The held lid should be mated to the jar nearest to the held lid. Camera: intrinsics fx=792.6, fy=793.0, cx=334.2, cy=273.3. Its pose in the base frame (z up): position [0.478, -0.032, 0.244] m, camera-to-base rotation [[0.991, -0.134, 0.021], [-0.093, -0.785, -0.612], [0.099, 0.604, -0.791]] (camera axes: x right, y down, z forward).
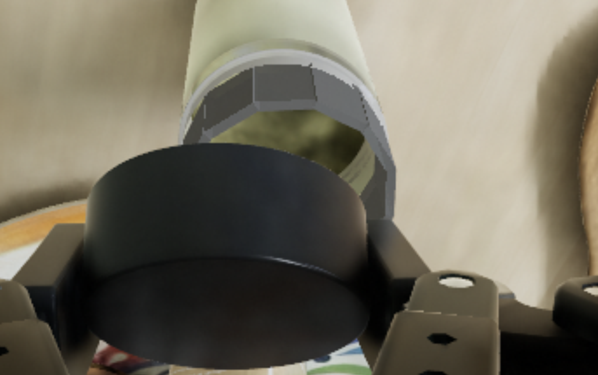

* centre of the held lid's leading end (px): (230, 222)
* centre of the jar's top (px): (290, 199)
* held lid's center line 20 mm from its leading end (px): (228, 324)
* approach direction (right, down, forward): [-0.10, -0.60, 0.79]
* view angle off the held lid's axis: 60°
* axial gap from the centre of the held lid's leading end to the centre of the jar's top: 15.1 mm
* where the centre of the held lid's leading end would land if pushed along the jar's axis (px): (230, 179)
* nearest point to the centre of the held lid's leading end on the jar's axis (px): (294, 242)
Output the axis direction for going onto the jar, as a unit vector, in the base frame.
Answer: [0.00, 0.00, -1.00]
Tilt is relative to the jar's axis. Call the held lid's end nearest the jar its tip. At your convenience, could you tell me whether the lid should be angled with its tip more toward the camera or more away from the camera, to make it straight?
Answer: Away
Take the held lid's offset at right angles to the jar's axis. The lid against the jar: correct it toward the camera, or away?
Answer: away
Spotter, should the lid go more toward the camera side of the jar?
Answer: No
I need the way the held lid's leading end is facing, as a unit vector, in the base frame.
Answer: [0.08, 0.45, -0.89]
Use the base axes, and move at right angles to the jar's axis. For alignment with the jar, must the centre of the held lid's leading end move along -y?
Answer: yes
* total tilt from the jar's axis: 27°
